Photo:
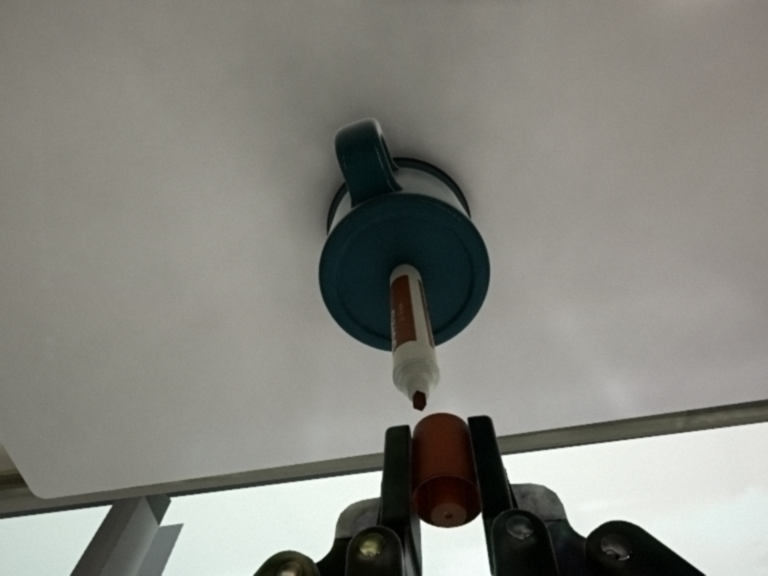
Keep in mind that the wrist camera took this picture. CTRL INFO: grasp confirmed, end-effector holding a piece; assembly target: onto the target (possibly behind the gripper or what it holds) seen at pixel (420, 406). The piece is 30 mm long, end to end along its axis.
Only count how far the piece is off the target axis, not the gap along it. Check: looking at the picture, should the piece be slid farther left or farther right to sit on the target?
Farther left
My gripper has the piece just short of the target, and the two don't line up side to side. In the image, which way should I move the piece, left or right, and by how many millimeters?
Left, 5.6 mm
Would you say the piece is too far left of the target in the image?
No
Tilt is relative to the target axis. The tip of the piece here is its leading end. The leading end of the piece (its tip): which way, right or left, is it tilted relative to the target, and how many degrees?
Right, 3°
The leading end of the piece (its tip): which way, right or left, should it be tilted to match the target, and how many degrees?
Left, 3°
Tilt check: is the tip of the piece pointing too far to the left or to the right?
right
